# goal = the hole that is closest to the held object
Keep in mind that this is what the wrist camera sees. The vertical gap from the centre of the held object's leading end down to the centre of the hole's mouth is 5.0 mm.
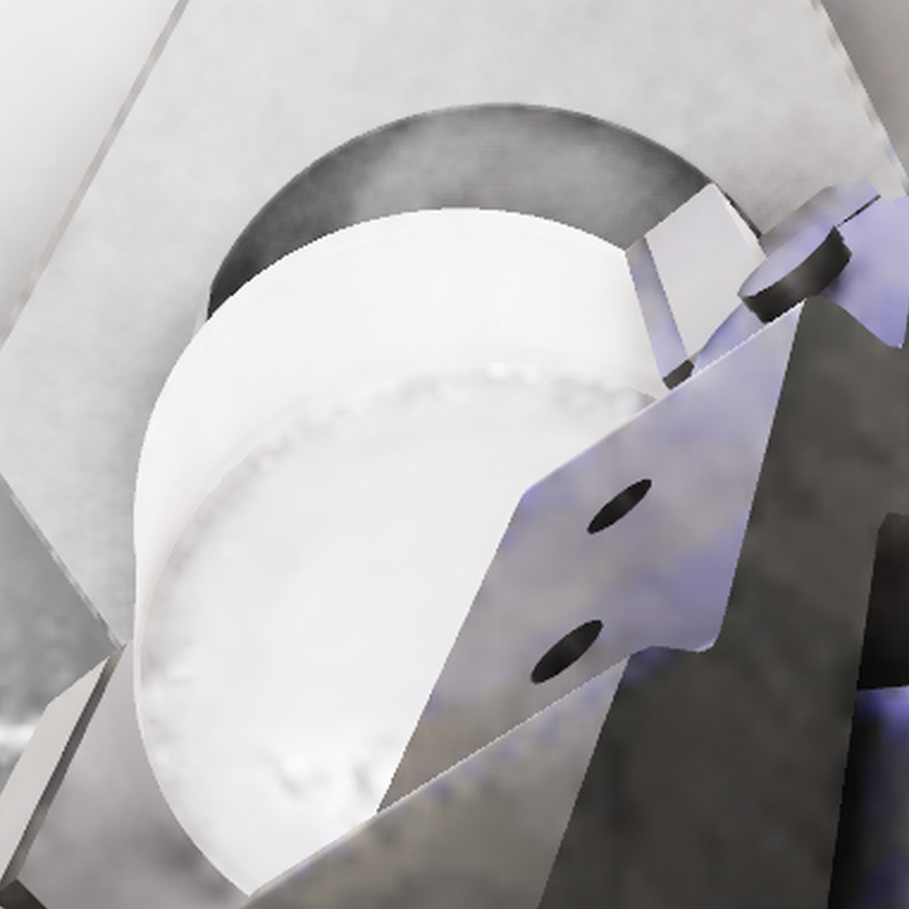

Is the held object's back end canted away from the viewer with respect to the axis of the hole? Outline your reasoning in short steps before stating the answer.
Leading end at (458, 512)
10 mm back along its center line: (470, 581)
If it were straight, that would be at (459, 568)
The difference has a component of 13.5 px away from the viewer
At about 15.33 px/mm, that's 13.5 / 15.33 = 0.9 mm
Its back end leans asin(0.9 / 10) = 5° that way, so its leading end points toward the viewer
=> Yes

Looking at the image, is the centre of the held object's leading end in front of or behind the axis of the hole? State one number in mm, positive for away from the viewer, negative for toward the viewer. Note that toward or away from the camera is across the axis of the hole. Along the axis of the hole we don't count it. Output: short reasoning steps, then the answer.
Leading end at (458, 512), hole at (505, 422)
Gap along the axis ≈ 5.0 mm
Pushed straight in, it lands at (458, 486)
Its miss has a component of 61.9 px away from the viewer
Scale that way ≈ 14.32 px/mm
Offset = 61.9 / 14.32 = 4.3 mm
=> 4.3
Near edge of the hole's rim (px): (492, 102)
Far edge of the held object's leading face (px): (470, 781)
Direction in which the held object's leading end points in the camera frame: [-0.16, -0.45, 0.88]
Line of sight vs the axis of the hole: 18°
